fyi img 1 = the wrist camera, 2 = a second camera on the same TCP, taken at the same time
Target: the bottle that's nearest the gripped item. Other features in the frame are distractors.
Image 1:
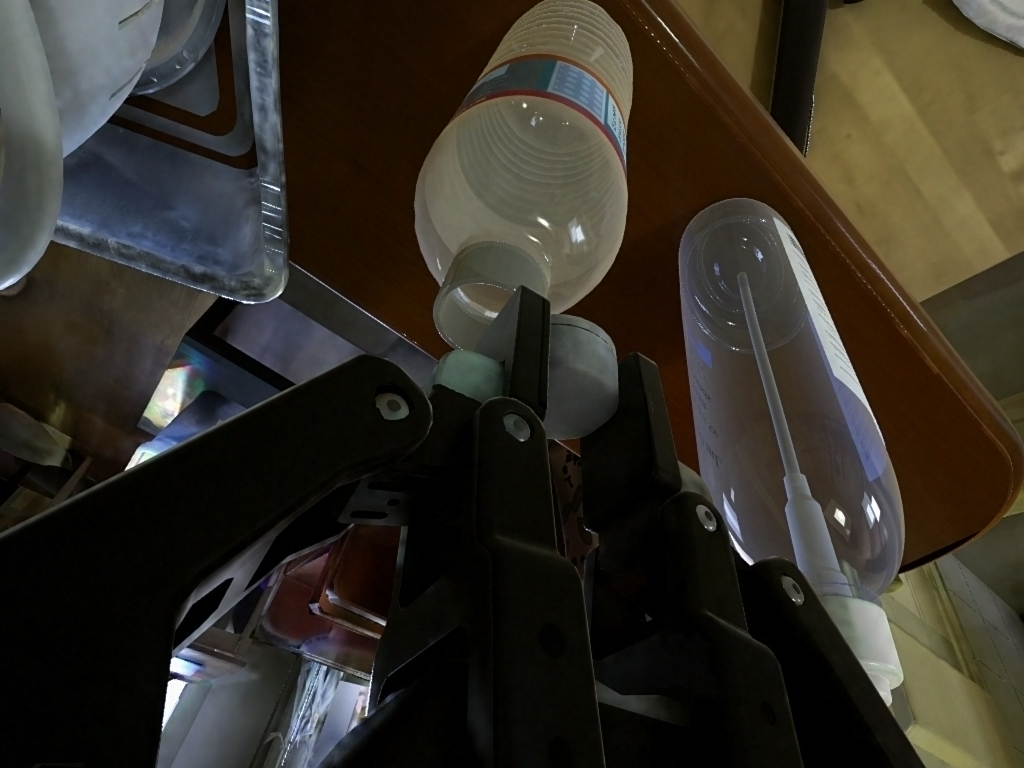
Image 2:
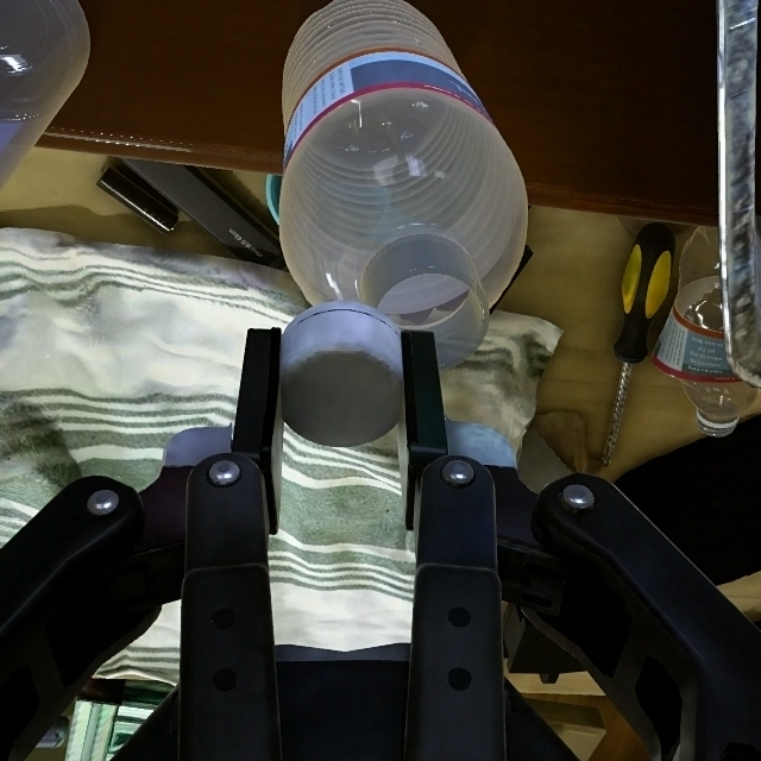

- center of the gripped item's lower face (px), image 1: (559, 357)
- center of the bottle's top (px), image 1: (485, 323)
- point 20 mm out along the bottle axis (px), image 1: (467, 383)
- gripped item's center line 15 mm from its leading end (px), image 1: (556, 404)
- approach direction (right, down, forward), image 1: [0.16, -0.71, 0.68]
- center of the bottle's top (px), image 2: (428, 323)
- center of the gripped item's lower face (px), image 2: (342, 354)
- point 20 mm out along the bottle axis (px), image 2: (441, 375)
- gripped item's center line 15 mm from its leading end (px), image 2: (341, 398)
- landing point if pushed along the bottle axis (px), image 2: (341, 346)
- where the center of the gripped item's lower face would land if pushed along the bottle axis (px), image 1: (560, 348)
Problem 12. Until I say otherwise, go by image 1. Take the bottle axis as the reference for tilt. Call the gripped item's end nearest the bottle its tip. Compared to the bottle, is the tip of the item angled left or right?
Left.
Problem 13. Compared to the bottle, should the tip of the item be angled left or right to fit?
Right.
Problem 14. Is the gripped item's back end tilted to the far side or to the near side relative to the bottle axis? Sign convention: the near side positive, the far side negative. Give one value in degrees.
1
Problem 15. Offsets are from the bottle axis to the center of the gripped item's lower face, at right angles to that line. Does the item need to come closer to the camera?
Yes.
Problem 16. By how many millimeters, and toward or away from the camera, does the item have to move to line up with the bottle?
2.2 mm toward the camera.
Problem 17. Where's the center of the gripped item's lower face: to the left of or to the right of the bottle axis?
right
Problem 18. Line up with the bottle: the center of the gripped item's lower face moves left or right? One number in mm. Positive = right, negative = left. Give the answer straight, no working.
-18.7
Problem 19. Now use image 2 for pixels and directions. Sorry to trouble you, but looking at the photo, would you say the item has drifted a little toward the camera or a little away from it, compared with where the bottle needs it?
away
